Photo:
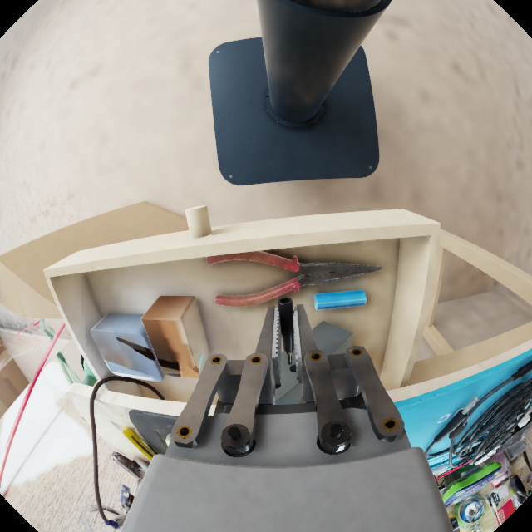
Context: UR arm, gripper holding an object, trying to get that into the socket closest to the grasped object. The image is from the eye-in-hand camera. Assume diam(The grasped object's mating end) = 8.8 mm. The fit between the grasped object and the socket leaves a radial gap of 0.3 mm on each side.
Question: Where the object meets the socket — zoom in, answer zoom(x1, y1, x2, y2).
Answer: zoom(250, 310, 350, 410)
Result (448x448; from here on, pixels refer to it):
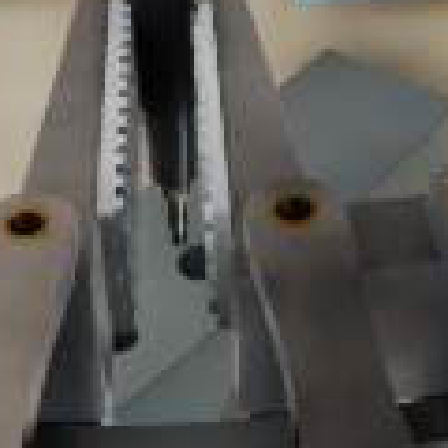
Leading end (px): (179, 244)
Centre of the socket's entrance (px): (203, 262)
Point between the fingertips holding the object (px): (165, 51)
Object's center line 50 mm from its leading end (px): (161, 21)
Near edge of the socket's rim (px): (204, 280)
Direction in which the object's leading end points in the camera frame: [0.11, 0.92, 0.37]
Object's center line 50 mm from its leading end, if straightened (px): (160, 19)
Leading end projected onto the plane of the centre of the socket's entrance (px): (180, 252)
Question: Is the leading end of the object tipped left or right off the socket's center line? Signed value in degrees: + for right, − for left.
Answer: -0.3
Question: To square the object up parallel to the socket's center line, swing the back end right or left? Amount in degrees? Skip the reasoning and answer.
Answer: Left, 0.3°
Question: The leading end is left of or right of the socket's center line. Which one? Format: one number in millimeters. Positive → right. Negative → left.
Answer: -4
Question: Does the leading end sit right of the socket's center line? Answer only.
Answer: No
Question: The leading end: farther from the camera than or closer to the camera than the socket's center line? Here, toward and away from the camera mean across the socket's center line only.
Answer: Farther
